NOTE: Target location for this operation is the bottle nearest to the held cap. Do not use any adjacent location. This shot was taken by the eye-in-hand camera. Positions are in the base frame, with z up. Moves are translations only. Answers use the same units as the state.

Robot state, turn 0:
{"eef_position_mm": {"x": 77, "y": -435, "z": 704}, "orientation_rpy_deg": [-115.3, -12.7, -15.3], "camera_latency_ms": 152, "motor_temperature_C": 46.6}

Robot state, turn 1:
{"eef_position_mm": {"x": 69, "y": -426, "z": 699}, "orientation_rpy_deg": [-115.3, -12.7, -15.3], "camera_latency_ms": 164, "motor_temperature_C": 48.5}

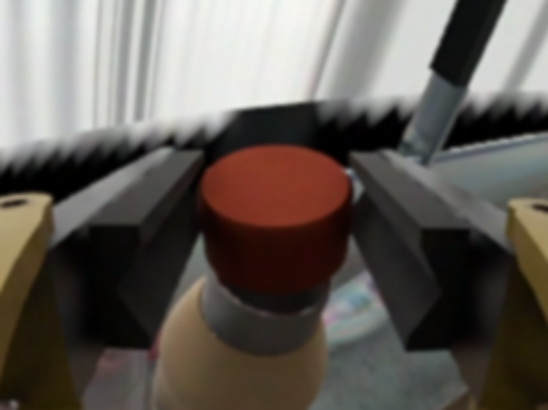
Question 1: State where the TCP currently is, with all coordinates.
{"x": 69, "y": -426, "z": 699}

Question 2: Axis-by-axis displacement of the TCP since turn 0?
{"x": -8, "y": 9, "z": -5}

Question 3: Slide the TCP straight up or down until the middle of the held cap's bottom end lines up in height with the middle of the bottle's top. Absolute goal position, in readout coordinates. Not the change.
{"x": 69, "y": -426, "z": 693}
